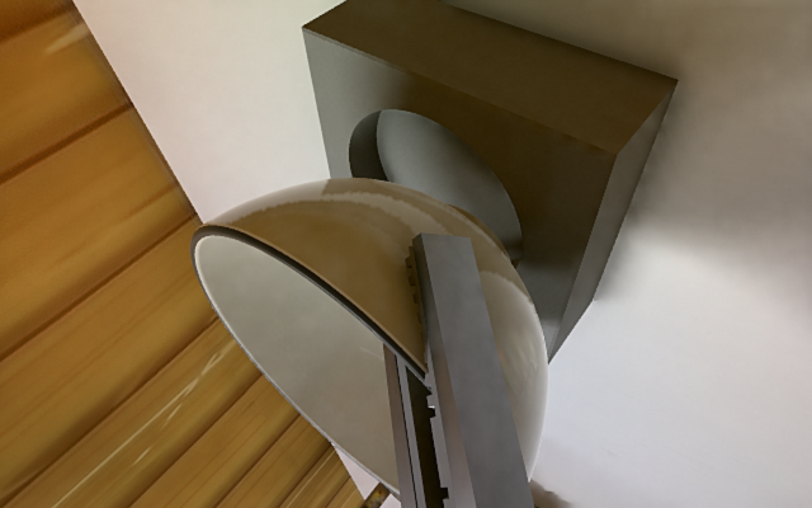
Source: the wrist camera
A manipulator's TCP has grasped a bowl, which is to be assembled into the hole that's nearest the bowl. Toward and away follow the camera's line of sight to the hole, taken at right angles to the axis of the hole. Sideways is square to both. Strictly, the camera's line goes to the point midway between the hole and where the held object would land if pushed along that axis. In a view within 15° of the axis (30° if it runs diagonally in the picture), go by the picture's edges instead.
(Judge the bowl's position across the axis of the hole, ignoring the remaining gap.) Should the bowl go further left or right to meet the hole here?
left
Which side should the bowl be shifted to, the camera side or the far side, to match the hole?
The far side, 13 mm.
